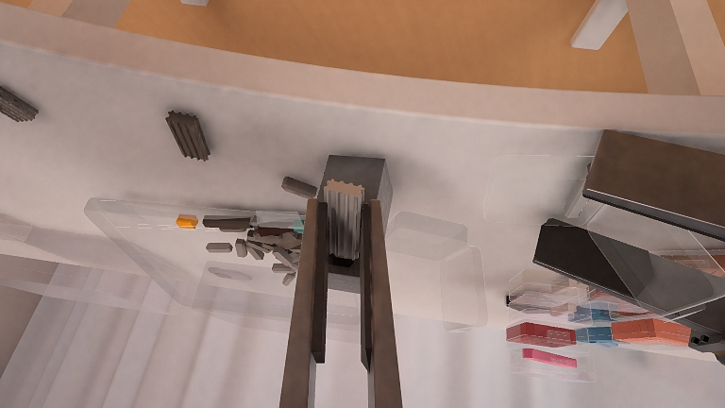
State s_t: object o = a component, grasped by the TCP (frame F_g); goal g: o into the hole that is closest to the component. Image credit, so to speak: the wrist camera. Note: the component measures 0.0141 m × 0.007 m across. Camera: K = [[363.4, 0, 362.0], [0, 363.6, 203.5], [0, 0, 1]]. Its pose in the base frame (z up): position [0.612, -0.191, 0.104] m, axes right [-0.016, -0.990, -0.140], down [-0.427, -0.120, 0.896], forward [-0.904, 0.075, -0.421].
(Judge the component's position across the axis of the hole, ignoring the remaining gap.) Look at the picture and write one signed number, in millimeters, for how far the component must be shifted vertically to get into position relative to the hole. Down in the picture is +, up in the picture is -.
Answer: -2.9 mm

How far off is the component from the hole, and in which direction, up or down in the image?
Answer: 2.9 mm down

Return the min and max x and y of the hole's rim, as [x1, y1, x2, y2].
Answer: [317, 242, 356, 267]

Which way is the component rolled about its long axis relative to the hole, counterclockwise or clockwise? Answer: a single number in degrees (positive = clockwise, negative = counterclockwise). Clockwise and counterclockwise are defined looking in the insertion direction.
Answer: 2.4

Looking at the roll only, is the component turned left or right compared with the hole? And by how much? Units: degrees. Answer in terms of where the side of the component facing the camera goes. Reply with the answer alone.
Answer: left, 2.4°

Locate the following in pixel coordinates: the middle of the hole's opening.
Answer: x=336, y=254

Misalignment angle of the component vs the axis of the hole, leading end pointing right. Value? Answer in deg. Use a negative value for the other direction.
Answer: -12.4

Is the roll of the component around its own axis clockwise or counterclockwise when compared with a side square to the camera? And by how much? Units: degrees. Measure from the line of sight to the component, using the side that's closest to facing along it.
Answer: clockwise, 17.0°

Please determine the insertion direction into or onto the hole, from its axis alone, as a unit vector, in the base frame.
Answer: [-0.99, -0.17, 0.00]

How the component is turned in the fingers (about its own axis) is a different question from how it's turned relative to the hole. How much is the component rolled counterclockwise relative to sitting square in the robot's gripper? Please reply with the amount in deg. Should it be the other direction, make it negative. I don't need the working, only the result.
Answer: -16.9

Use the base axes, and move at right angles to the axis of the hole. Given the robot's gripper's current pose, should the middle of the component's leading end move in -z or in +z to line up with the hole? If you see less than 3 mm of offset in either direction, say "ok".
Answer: ok

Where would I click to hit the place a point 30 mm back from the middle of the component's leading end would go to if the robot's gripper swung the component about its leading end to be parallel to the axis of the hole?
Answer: x=324, y=223

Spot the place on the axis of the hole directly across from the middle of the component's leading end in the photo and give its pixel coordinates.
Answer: x=329, y=245

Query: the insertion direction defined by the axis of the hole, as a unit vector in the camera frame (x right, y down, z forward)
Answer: [0.18, 0.44, 0.88]

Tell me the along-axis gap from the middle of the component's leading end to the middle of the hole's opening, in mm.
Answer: 12.4 mm

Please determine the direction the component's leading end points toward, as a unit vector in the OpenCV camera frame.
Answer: [-0.04, 0.72, 0.69]

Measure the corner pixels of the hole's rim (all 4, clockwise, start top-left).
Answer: x=322, y=242, x=356, y=247, x=352, y=267, x=317, y=262

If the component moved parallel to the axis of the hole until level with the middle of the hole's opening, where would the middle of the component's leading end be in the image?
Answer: x=349, y=260

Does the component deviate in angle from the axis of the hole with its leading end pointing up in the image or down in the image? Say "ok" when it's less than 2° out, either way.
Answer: down

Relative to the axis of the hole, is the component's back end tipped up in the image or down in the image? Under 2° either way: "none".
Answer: up

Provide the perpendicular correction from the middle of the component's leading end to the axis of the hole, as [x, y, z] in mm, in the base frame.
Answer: [-1.1, 6.3, -2.0]

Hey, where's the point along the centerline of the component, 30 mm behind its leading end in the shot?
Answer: x=344, y=200

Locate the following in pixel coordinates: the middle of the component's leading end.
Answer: x=343, y=251
